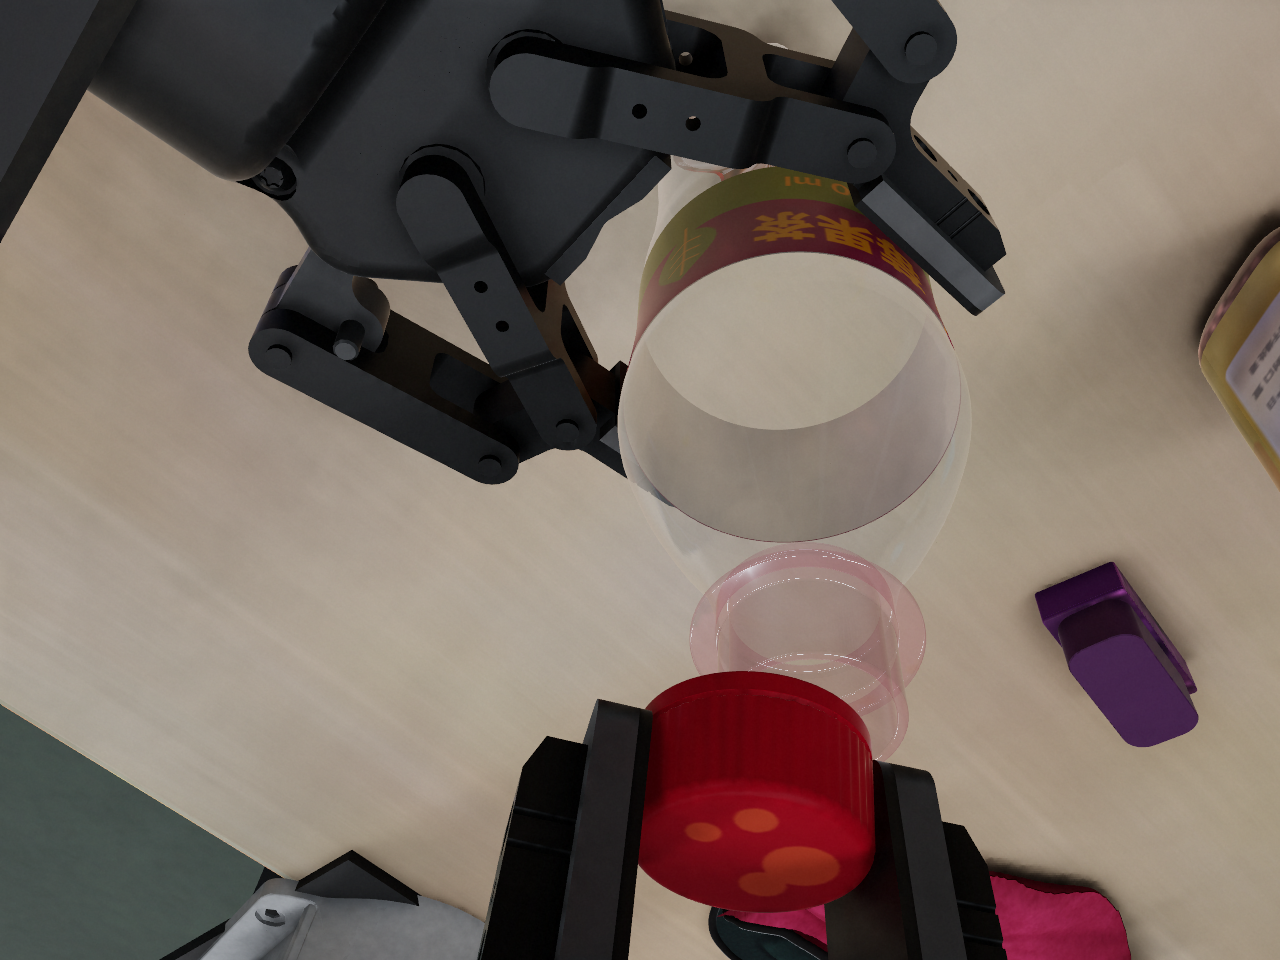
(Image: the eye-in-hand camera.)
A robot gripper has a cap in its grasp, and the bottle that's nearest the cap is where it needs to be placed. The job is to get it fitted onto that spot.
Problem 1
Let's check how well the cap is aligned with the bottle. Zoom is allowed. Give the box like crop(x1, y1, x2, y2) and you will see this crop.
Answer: crop(460, 400, 1020, 960)
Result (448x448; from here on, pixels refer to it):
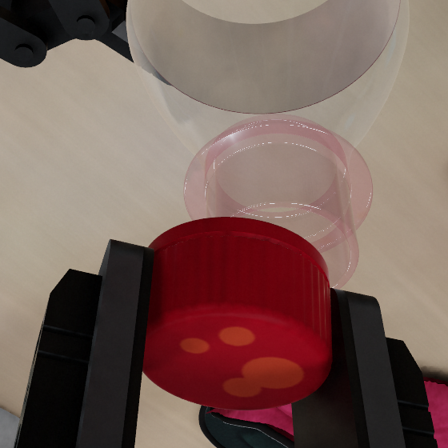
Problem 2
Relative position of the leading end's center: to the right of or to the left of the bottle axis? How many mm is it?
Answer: Left, 7.6 mm
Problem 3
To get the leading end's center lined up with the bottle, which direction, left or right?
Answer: Right
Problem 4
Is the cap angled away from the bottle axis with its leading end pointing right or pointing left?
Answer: Right
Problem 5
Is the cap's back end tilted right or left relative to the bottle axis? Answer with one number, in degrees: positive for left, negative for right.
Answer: 2
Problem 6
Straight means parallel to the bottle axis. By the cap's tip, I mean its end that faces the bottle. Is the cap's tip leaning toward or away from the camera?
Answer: It's leaning toward the camera.
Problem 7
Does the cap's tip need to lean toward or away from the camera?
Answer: It needs to lean away from the camera.
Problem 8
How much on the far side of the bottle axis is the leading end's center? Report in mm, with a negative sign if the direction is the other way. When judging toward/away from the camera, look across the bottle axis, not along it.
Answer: -2.0
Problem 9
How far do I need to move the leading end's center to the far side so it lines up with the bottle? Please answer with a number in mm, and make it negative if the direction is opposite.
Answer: 2.0
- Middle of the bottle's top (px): (281, 257)
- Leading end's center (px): (234, 274)
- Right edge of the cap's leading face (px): (329, 278)
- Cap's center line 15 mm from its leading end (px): (230, 361)
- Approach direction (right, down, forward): [0.09, -0.58, 0.81]
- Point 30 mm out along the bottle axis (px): (289, 426)
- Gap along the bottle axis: 5.3 mm
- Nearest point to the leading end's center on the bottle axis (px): (282, 283)
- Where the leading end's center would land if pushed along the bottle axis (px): (234, 248)
